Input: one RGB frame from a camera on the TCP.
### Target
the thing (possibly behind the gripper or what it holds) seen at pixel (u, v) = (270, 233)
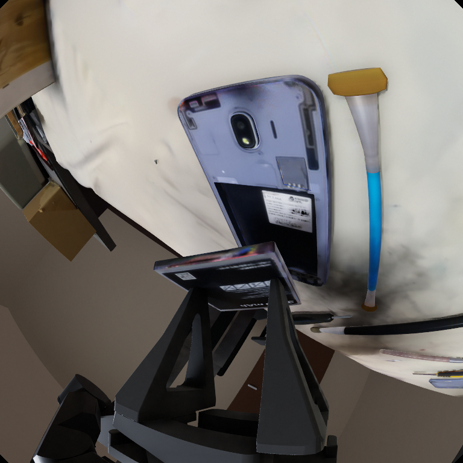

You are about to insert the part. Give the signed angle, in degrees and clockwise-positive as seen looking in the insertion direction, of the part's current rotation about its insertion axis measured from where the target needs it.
-4°

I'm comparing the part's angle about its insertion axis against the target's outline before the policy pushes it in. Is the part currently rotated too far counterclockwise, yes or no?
Yes.

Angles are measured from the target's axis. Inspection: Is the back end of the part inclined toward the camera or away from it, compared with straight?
The back end is inclined 6° toward the camera.

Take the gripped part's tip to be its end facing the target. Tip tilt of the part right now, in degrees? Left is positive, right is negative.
+27°

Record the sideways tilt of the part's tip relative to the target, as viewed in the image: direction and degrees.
Left, 27°
